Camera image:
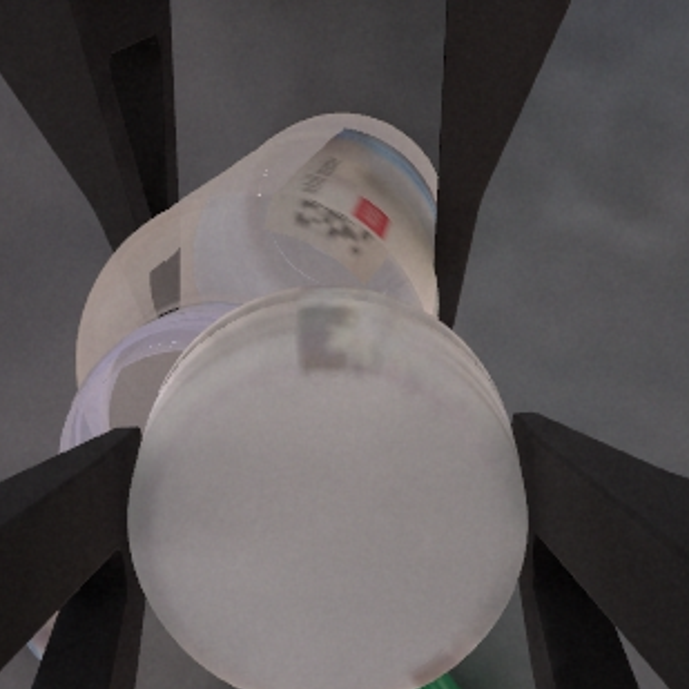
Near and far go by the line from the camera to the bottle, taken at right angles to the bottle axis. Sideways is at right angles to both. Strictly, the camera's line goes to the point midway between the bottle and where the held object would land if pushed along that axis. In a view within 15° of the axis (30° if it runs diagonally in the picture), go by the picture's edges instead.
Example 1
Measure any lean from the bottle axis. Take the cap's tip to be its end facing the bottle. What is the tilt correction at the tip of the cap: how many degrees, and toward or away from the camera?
3° toward the camera
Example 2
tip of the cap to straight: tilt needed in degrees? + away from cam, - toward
-3°
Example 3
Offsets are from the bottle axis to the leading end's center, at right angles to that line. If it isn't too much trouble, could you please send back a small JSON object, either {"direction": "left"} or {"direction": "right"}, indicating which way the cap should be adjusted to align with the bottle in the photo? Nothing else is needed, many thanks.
{"direction": "left"}
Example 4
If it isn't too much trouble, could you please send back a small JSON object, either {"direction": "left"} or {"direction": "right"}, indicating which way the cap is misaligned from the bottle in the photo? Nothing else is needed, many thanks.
{"direction": "right"}
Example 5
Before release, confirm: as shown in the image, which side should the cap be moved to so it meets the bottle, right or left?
Left
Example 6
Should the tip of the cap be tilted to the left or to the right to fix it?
The tip should be tilted to the right.
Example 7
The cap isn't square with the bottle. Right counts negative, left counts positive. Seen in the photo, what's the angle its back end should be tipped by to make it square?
5°
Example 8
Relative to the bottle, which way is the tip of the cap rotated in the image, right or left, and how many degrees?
Left, 5 degrees
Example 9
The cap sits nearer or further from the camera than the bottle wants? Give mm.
Nearer, 12 mm.
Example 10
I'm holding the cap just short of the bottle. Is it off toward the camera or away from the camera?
It's off toward the camera.
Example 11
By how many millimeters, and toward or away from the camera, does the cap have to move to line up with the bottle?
12 mm away from the camera.
